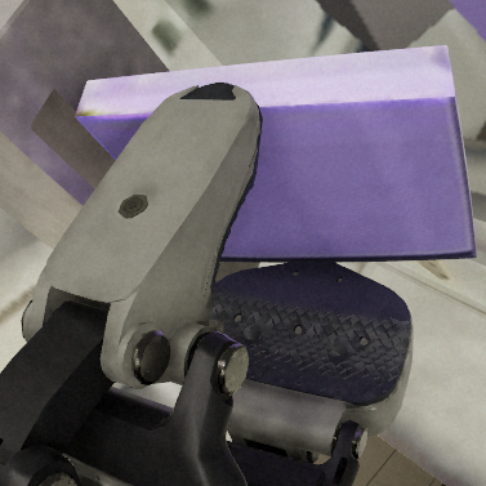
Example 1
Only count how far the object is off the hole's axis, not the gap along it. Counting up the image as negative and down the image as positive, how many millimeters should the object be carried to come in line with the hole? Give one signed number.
+3.3 mm
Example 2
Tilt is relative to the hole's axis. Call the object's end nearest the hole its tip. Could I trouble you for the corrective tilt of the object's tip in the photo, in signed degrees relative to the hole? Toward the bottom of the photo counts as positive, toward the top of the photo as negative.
-5°
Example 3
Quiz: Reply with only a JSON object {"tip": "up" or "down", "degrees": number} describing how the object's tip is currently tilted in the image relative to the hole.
{"tip": "down", "degrees": 5}
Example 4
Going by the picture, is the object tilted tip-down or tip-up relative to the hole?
tip-down
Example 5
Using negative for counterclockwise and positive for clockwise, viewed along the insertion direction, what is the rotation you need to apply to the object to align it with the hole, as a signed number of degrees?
+3°
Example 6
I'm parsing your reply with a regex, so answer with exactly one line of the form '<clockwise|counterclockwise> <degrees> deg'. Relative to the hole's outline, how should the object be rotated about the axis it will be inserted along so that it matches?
clockwise 3 deg
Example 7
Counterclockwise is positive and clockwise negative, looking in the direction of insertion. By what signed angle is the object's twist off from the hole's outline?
+3°
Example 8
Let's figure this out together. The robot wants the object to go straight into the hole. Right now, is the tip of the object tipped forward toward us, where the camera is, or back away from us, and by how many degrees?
Forward toward us, 12 degrees.
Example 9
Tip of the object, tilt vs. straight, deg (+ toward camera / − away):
12°
